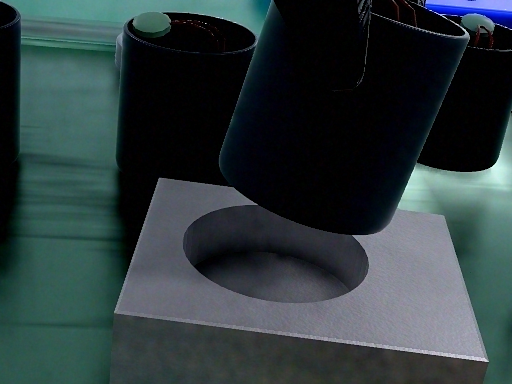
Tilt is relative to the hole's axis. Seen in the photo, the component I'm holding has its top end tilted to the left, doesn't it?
No

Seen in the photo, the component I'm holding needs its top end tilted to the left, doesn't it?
Yes

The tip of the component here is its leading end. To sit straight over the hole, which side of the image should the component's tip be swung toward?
Right

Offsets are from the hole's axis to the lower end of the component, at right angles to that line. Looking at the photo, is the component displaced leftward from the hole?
No

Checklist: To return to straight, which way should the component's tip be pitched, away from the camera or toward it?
The tip should be pitched 5° away from the camera.

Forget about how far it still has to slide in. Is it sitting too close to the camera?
No

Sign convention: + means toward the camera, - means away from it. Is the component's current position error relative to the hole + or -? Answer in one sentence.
The error is -.
